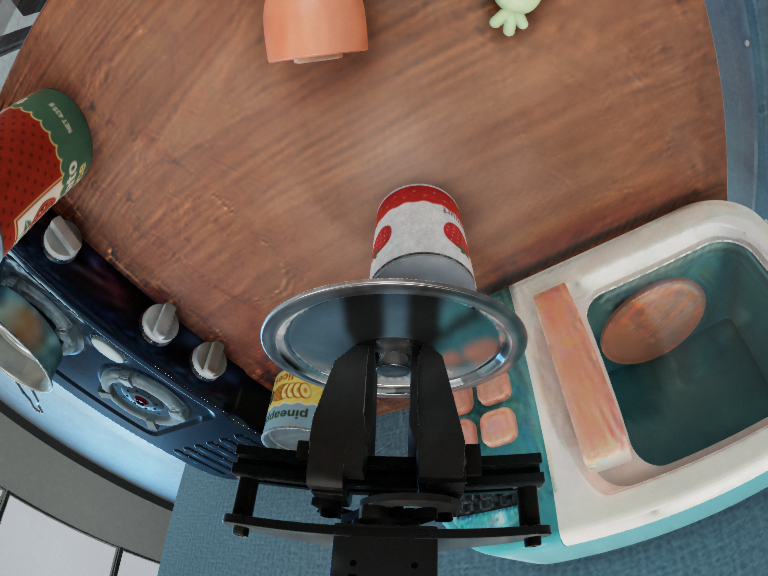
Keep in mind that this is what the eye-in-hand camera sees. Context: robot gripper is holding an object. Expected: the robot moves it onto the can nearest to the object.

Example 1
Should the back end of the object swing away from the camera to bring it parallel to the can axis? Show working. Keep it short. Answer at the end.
Leading end at (393, 348)
10 mm back along its center line: (393, 372)
If it were straight, that would be at (393, 369)
The difference has a component of 3.6 px away from the camera
At about 1.56 px/mm, that's 3.6 / 1.56 = 2.3 mm
Its back end leans asin(2.3 / 10) = 13° that way, so its leading end points toward the camera
=> no

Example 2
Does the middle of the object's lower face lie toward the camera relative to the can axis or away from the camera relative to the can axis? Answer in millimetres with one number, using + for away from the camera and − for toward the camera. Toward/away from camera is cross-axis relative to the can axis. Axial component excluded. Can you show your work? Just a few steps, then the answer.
Leading end at (393, 348), can at (422, 299)
Gap along the axis ≈ 22.6 mm
Pushed straight on, it lands at (395, 305)
Its miss has a component of 5.9 px away from the camera
Scale that way ≈ 1.71 px/mm
Offset = 5.9 / 1.71 = 3.5 mm
=> 3.5

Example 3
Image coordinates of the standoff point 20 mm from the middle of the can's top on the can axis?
(424, 336)

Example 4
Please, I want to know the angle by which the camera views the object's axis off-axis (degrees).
65

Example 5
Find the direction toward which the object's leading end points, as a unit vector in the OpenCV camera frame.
[0.03, -0.83, 0.56]
